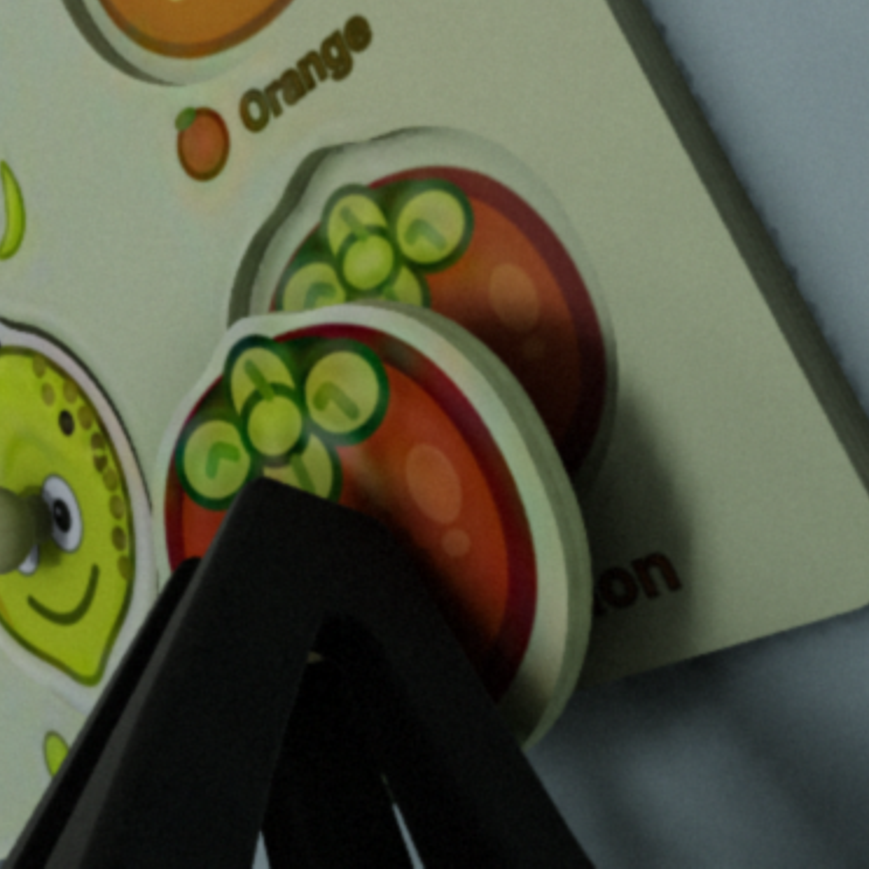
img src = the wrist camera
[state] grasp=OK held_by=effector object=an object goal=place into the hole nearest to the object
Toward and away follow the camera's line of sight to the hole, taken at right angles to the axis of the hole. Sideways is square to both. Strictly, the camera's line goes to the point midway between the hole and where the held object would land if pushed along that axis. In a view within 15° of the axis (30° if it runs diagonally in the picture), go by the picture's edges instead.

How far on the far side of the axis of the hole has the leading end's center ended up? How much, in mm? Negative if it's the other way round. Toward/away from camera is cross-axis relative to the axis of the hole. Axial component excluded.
-1
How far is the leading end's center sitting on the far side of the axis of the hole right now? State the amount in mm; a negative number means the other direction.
-1
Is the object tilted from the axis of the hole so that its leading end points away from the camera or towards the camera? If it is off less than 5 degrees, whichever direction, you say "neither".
neither
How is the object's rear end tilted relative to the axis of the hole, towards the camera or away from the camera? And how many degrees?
0 degrees
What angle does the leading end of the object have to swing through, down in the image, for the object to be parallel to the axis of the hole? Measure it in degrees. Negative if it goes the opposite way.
1
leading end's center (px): (354, 541)
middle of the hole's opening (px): (400, 360)
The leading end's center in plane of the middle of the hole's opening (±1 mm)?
no
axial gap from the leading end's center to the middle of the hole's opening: 16 mm
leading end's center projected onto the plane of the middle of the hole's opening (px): (453, 507)
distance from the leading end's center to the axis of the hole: 16 mm
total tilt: 1 degree
